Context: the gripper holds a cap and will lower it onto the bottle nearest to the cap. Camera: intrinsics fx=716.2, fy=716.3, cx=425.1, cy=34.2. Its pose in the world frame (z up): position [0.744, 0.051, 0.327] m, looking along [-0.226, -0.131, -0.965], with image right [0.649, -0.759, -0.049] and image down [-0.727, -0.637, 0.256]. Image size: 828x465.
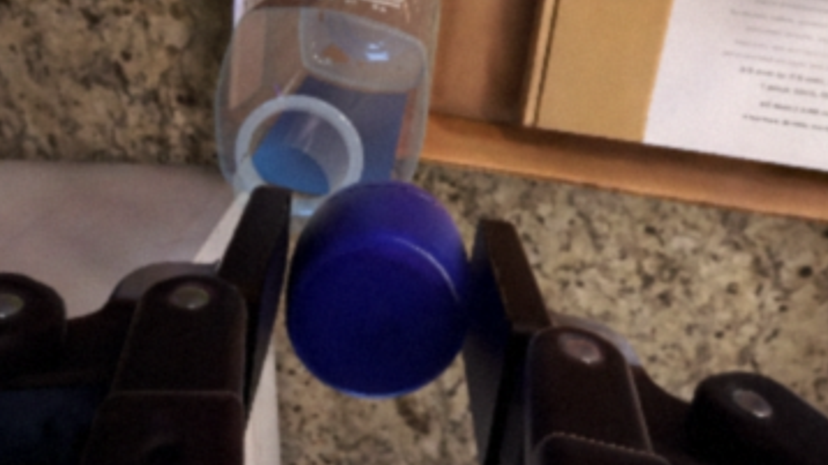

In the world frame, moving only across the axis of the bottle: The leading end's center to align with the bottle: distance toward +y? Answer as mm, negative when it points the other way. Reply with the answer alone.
+17.6
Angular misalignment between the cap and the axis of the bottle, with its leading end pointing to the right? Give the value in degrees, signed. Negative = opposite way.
-2.8
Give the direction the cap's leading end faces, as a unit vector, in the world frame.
[-0.11, 0.01, -0.99]
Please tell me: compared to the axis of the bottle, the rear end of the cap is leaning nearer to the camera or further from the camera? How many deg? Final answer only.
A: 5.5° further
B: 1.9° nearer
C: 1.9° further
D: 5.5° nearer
D
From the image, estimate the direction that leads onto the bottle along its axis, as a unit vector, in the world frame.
[0.00, 0.00, -1.00]
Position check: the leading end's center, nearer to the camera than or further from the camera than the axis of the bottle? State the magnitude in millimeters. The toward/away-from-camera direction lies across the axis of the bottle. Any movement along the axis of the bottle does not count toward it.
nearer, 13.5 mm
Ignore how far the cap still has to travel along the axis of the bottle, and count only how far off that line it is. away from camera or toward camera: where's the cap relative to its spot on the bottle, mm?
toward camera, 13.5 mm
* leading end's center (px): (381, 253)
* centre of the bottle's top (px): (281, 190)
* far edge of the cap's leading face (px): (355, 323)
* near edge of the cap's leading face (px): (408, 180)
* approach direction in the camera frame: [0.05, -0.26, 0.97]
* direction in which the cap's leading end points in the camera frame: [-0.03, -0.19, 0.98]
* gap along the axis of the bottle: 32.5 mm
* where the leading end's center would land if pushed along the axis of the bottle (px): (396, 175)
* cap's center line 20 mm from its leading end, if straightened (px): (367, 323)
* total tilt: 6.2°
